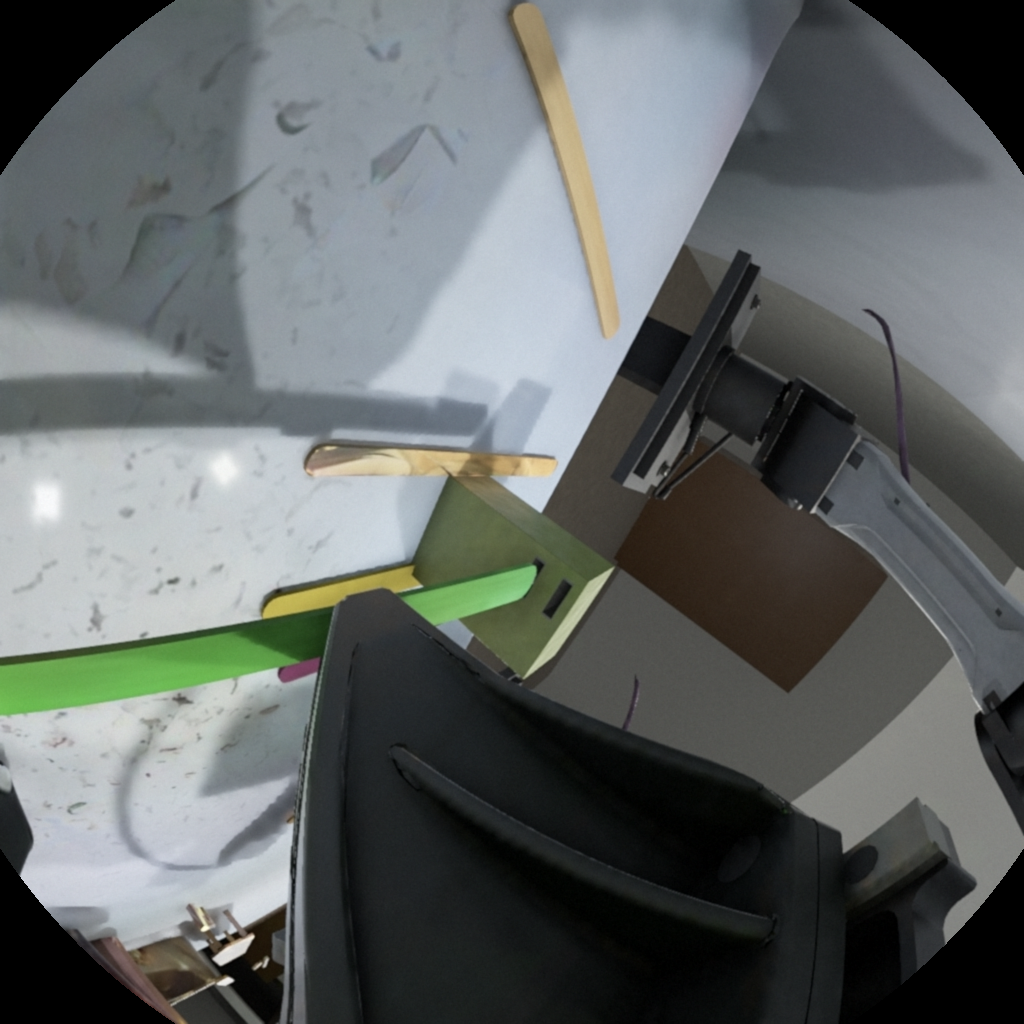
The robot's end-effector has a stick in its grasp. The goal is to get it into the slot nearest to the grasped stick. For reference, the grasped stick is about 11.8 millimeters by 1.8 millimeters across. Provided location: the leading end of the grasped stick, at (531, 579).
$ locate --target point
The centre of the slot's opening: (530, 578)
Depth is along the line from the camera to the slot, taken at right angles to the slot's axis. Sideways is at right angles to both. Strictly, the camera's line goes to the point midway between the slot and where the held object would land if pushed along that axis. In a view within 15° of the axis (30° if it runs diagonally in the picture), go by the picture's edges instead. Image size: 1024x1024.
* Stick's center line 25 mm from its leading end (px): (478, 593)
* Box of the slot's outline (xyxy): [516, 557, 544, 597]
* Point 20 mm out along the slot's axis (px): (494, 592)
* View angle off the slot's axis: 32.0°
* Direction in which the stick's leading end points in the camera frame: [0.57, -0.02, 0.82]
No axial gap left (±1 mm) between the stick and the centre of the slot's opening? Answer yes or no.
No
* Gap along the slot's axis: 4.5 mm
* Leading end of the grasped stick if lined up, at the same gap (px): (523, 581)
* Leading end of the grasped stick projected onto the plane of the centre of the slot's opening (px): (538, 576)
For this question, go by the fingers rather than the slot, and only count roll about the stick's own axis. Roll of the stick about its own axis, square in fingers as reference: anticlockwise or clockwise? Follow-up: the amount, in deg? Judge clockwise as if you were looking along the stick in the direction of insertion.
8.7° anticlockwise
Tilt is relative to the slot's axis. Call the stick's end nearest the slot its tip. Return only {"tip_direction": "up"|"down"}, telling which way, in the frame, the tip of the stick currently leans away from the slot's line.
{"tip_direction": "down"}
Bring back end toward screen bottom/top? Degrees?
Toward screen bottom, 3.8°
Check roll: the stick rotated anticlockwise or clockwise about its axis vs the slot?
Anticlockwise
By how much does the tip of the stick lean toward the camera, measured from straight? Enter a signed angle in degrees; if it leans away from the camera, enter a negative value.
1.8°
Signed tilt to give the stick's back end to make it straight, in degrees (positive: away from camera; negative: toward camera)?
-1.8°
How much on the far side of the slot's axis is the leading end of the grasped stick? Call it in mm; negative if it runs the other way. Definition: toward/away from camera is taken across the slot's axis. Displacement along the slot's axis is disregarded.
-2.9
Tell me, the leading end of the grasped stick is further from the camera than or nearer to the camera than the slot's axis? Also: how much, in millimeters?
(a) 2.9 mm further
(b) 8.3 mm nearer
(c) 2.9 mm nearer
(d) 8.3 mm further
c
